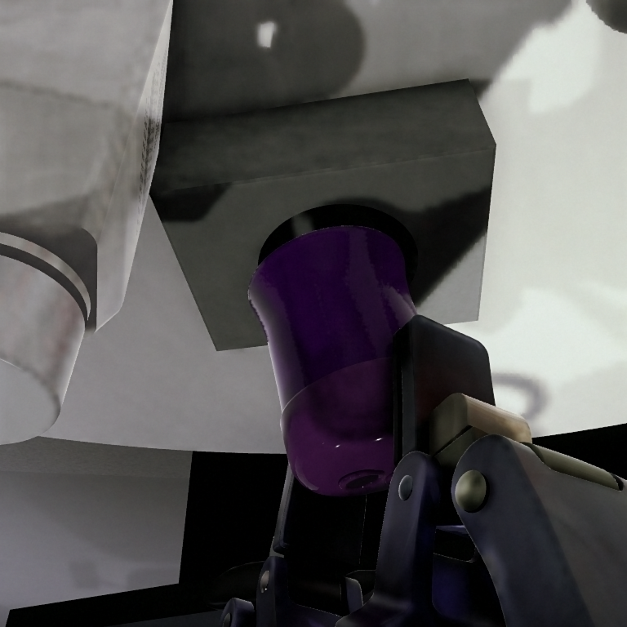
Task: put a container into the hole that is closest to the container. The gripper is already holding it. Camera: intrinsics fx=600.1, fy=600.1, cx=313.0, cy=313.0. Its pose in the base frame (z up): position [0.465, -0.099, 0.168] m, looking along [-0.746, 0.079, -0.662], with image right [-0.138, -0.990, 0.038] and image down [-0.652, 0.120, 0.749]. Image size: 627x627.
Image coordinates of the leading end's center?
[325, 278]
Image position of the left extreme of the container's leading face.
[248, 297]
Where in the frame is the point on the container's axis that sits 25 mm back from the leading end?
[348, 350]
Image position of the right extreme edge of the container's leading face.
[401, 260]
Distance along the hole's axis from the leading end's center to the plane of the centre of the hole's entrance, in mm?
9.4 mm
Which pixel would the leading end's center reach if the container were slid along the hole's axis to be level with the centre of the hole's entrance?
[324, 256]
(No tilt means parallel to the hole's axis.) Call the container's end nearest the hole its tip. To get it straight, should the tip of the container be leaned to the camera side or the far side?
Lean it 8.8° to the far side.
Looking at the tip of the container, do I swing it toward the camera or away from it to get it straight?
Away
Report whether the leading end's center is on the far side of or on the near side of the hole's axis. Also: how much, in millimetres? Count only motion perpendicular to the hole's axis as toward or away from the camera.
near side, 5.2 mm
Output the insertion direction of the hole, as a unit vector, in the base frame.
[0.00, 0.00, -1.00]
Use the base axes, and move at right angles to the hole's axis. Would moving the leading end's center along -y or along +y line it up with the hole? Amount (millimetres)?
-y, 3.7 mm
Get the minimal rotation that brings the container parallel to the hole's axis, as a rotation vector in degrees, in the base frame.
[-10, 9, 0]
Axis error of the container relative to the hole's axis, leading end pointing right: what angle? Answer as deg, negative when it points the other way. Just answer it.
-10.9
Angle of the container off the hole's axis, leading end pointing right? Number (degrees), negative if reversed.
-10.9
